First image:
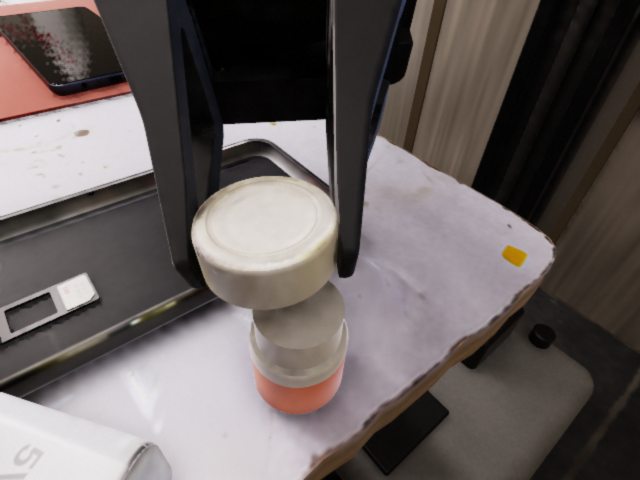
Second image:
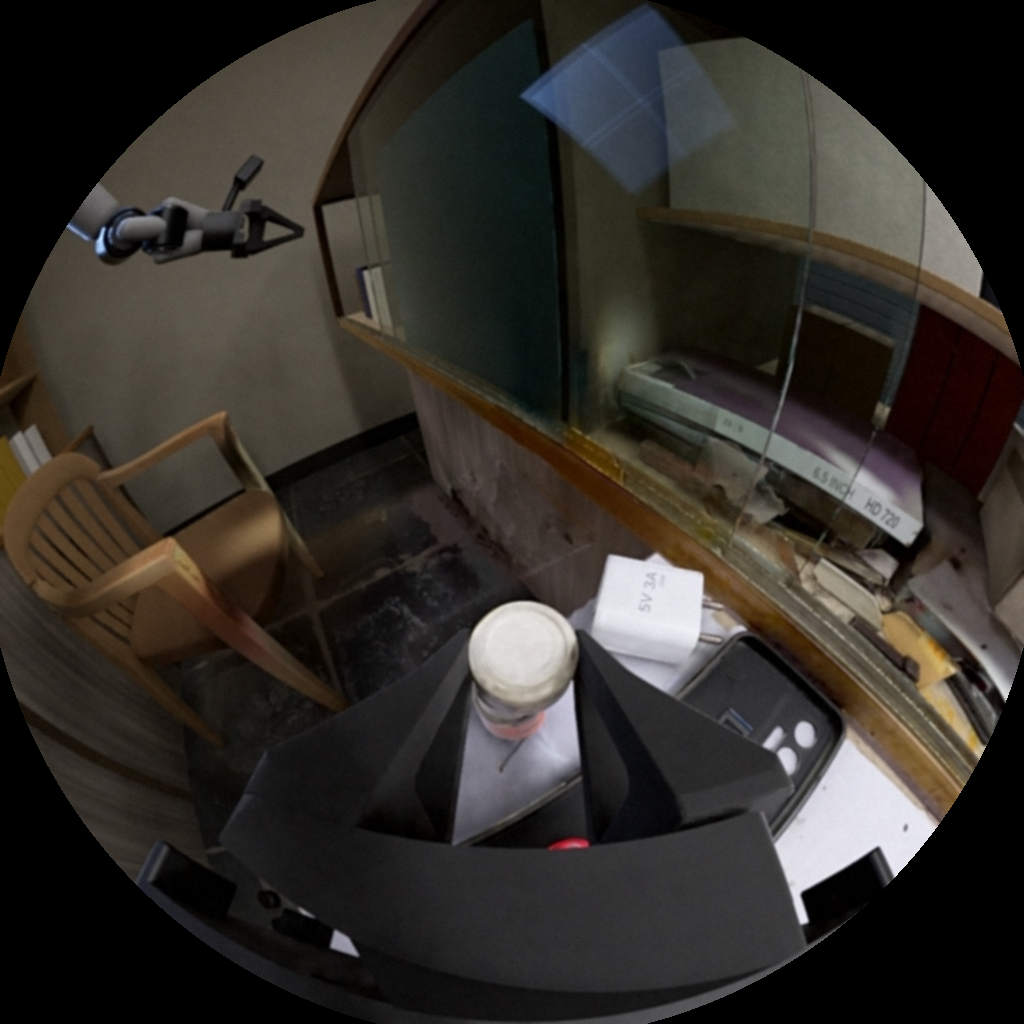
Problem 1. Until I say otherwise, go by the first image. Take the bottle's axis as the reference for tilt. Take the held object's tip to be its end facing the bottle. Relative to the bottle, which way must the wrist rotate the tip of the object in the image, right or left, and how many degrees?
Left, 3 degrees
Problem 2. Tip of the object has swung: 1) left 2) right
2
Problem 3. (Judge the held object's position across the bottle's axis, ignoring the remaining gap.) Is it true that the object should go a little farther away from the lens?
No
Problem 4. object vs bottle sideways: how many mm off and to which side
6.6 mm, left
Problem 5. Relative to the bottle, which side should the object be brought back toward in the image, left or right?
Right
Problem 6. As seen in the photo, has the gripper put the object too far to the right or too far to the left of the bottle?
It has put it too far to the left.
